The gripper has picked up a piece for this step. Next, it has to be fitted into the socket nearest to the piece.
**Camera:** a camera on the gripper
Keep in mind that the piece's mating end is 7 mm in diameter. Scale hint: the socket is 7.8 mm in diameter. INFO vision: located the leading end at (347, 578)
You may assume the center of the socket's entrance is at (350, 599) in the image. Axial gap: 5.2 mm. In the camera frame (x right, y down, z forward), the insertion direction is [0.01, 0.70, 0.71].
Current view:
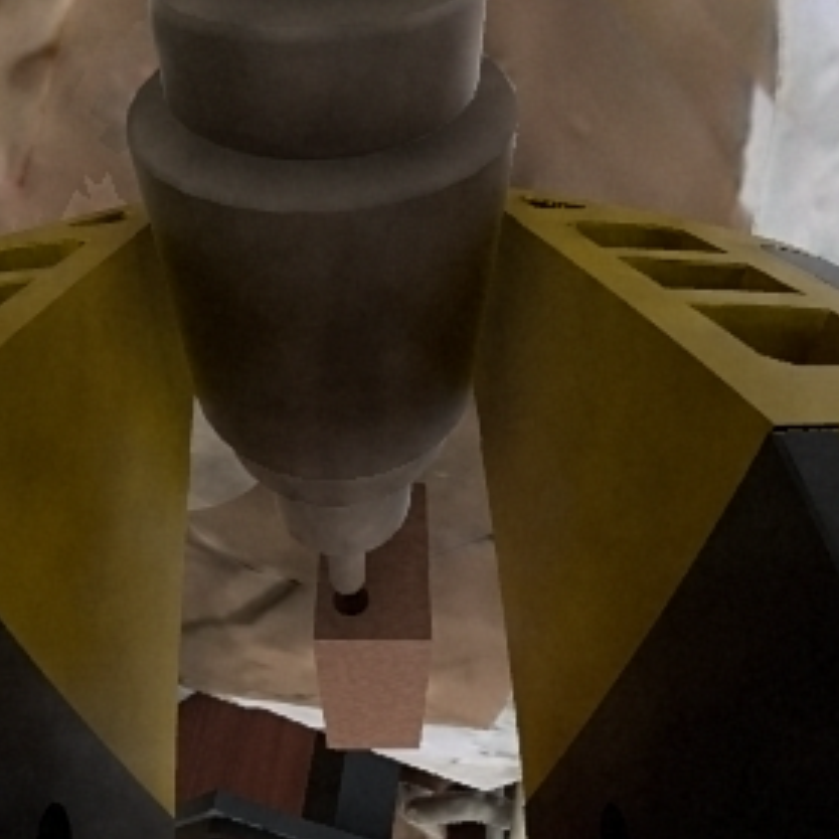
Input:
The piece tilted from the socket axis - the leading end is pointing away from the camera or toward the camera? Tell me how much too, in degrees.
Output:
Away, 11.3 deg

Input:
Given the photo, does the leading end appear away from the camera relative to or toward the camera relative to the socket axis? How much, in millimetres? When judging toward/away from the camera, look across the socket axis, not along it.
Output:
Away, 1.5 mm

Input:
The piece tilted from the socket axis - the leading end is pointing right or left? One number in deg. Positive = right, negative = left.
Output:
0.0
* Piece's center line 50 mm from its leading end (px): (339, 433)
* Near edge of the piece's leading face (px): (348, 594)
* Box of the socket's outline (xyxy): [332, 583, 369, 615]
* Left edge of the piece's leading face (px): (329, 579)
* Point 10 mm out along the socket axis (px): (349, 570)
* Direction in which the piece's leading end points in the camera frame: [0.00, 0.55, 0.84]
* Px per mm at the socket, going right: 5.0
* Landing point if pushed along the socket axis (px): (348, 593)
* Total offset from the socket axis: 1.6 mm
